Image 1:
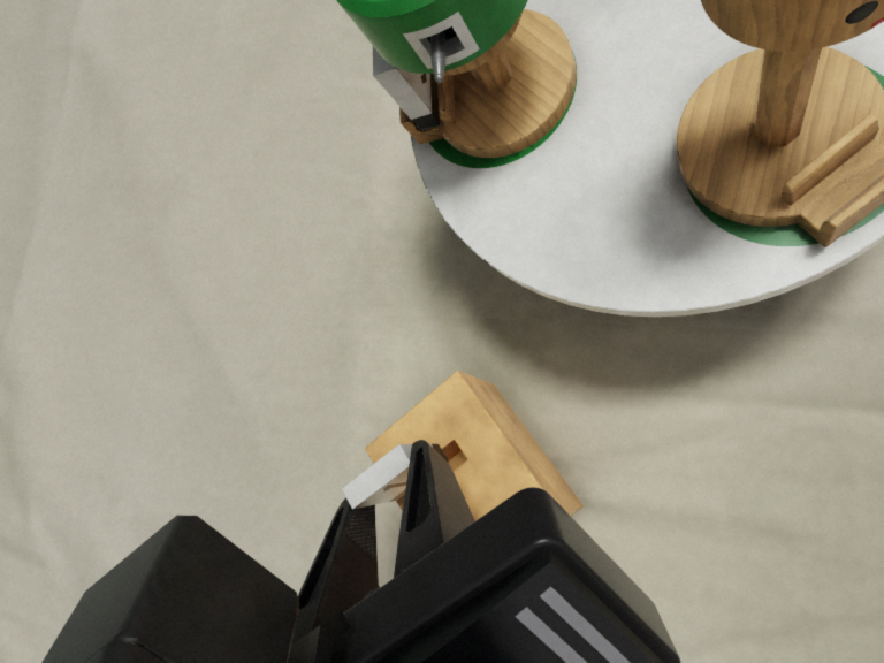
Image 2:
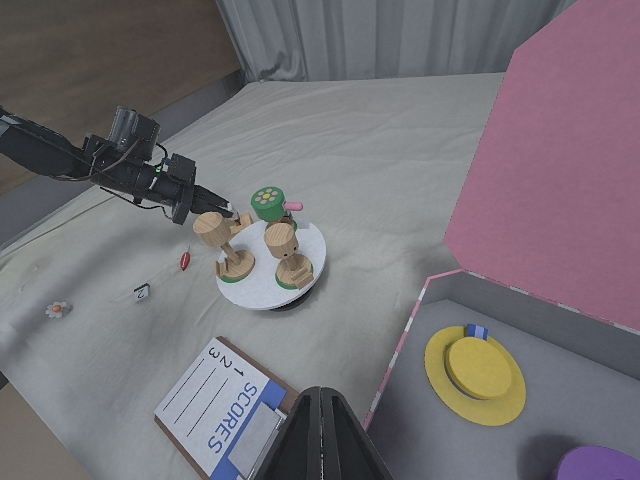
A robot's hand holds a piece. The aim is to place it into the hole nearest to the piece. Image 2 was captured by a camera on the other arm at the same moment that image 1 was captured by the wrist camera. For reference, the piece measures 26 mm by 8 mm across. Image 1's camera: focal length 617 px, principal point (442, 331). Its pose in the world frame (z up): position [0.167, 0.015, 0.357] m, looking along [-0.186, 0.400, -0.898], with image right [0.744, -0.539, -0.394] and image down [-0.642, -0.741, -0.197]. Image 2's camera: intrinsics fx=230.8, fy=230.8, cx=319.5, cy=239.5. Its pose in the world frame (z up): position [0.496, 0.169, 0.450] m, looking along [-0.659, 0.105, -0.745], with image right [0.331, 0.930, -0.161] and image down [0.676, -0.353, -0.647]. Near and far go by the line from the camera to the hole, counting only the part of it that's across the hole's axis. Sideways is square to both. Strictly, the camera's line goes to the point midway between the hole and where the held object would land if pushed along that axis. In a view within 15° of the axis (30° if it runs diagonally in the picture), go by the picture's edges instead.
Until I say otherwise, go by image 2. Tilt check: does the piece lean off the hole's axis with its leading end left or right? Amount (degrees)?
Right, 3°

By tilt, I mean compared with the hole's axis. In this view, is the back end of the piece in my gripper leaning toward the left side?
Yes

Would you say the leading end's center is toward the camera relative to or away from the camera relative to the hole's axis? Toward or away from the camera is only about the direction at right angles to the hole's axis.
Away

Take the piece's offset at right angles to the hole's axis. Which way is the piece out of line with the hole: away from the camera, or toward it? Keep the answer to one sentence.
It is out of line away from the camera.

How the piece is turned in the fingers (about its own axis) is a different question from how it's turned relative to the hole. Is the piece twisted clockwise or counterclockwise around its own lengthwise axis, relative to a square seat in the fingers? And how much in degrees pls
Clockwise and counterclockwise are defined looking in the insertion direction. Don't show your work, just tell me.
0°

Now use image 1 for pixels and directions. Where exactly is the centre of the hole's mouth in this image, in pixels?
(434, 470)

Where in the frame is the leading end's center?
(419, 471)

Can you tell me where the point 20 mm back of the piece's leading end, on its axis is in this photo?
(395, 474)

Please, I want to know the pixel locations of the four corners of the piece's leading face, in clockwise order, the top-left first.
(388, 482), (439, 443), (450, 461), (398, 499)

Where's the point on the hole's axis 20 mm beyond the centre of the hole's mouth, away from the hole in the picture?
(411, 471)

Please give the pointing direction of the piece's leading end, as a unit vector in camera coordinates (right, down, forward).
[0.37, 0.16, 0.91]

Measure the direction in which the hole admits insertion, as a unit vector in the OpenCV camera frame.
[0.39, 0.20, 0.90]

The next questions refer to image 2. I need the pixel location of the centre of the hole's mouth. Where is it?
(238, 221)

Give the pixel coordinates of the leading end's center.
(237, 218)

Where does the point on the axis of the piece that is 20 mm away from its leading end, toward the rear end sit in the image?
(233, 211)

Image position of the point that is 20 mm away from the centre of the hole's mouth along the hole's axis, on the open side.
(234, 214)

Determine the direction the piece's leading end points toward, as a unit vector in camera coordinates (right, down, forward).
[0.21, 0.63, 0.75]

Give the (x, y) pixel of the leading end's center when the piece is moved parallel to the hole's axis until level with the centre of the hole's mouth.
(238, 220)

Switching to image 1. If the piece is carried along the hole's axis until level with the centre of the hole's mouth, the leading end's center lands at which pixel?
(425, 471)
